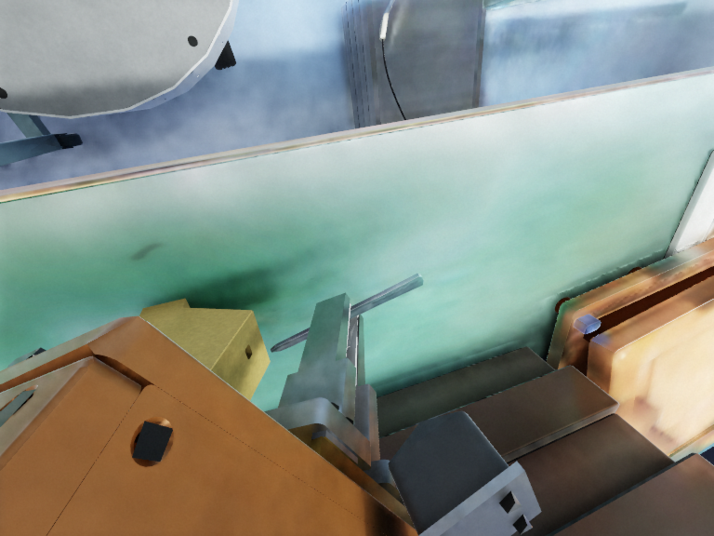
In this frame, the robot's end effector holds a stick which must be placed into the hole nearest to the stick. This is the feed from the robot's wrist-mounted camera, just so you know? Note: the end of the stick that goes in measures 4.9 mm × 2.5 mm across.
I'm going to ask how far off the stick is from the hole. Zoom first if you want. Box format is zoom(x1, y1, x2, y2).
zoom(200, 300, 310, 410)
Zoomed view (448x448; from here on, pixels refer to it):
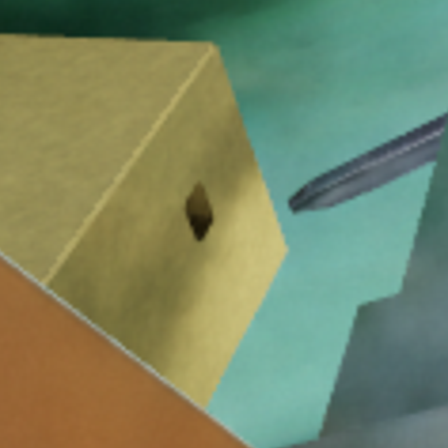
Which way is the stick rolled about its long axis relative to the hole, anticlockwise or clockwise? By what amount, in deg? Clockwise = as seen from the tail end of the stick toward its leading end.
Hard to tell from this view: somewhere between 23° clockwise and 18° anticlockwise. I'd look again from closer, or from another side.
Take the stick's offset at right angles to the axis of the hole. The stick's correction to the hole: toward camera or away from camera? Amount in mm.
Toward camera, 7 mm.
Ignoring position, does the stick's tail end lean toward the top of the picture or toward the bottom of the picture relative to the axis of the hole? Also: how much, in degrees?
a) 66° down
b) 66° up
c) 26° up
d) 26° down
c
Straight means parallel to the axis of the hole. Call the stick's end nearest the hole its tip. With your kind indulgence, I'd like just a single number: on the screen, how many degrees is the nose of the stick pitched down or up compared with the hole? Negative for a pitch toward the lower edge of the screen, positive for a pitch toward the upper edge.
-26°
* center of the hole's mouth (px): (199, 212)
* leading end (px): (292, 206)
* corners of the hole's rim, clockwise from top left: (200, 178), (215, 218), (198, 246), (182, 205)
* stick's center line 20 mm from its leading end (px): (435, 137)
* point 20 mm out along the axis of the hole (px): (361, 222)
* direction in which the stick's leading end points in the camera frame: [-0.89, 0.44, 0.12]
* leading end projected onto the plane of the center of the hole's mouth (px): (230, 202)
